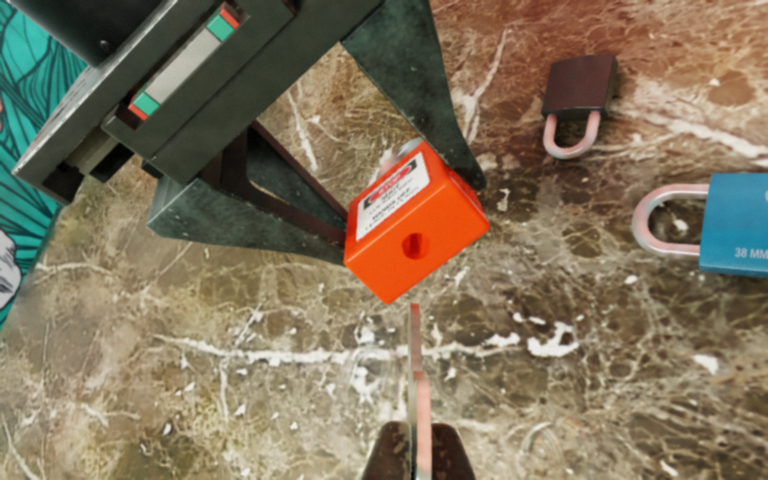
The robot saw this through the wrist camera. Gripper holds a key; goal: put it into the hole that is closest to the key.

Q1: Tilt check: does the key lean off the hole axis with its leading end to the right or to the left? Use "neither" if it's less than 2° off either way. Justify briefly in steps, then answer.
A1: Leading end at [413, 309]
30 mm back along its center line: [415, 397]
If it were straight, that would be at [424, 397]
The difference has a component of 9.1 px to the left
At about 5.33 px/mm, that's 9.1 / 5.33 = 1.7 mm
Its rear end leans asin(1.7 / 30) = 3° that way, so its leading end points to the right
Answer: Right
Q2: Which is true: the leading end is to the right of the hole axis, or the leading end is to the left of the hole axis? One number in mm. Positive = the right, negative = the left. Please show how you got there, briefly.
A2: Leading end at [413, 309], hole at [416, 246]
Gap along the axis ≈ 28.6 mm
Pushed straight in, it lands at [405, 254]
Its miss has a component of 11.4 px to the left
Scale that way ≈ 3.55 px/mm
Offset = 11.4 / 3.55 = 3.2 mm
Answer: -3.2
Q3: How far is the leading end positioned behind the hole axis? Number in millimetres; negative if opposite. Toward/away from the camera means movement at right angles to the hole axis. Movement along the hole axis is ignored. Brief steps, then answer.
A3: Leading end at [413, 309], hole at [416, 246]
Gap along the axis ≈ 28.6 mm
Pushed straight in, it lands at [405, 254]
Its miss has a component of 6.5 px away from the viewer
Scale that way ≈ 3.16 px/mm
Offset = 6.5 / 3.16 = 2.1 mm
Answer: 2.1
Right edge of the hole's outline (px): [431, 244]
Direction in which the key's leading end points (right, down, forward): [0.03, -0.44, 0.90]
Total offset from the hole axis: 3.8 mm
